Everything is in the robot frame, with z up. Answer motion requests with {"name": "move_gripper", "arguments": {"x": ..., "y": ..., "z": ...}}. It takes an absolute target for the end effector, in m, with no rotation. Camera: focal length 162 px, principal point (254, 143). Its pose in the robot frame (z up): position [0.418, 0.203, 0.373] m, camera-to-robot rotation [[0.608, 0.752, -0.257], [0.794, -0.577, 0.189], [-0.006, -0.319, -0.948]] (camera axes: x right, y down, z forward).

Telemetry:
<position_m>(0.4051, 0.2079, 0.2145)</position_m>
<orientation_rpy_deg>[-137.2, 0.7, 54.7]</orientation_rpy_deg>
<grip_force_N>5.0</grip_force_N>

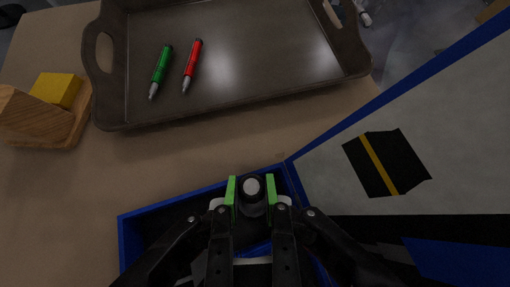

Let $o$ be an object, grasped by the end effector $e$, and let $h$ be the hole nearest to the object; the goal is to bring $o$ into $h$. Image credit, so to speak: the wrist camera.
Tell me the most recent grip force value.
5.0 N
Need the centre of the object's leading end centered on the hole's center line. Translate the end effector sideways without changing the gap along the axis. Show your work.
Now at (0.4051, 0.2079, 0.2145)
Move by (0.0085, -0.0048, 0.0000)
x: 0.4051 + 0.0085 = 0.4136
y: 0.2079 - 0.0048 = 0.2031
z: 0.2145 + 0.0000 = 0.2145
Answer: {"name": "move_gripper", "arguments": {"x": 0.4136, "y": 0.2031, "z": 0.2145}}
